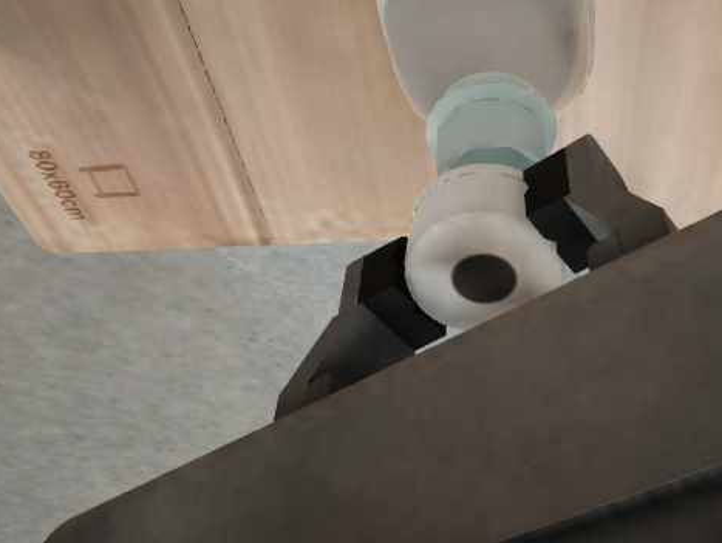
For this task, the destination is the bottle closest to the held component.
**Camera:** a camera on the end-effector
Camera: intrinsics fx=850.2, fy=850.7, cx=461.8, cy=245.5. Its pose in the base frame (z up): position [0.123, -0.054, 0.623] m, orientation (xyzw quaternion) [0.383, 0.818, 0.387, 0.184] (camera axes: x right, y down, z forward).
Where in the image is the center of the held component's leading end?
(486,224)
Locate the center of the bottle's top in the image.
(493,182)
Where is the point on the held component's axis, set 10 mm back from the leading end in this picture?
(484,255)
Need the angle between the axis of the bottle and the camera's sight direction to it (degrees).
47
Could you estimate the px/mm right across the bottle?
4.5
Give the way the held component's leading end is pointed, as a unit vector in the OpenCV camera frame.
[0.04, -0.63, 0.78]
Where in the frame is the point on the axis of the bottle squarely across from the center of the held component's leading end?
(494,233)
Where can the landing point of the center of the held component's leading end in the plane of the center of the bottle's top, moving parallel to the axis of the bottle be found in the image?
(485,174)
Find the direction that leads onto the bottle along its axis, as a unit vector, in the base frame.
[0.00, 0.00, -1.00]
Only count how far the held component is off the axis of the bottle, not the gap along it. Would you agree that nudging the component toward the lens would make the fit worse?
Yes
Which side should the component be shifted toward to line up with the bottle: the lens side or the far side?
the far side
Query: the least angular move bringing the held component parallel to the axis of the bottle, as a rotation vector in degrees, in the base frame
[-9, 8, 0]
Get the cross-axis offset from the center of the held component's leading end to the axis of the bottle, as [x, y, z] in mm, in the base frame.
[0.9, 3.1, 0.0]
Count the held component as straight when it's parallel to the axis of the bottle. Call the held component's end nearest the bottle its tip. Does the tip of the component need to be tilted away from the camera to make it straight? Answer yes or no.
no
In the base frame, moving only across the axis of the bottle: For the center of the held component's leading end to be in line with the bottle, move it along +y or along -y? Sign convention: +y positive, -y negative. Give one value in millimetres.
+3
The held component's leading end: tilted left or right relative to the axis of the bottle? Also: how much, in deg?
2 degrees right
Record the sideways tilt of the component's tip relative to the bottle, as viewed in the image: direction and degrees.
Right, 2°
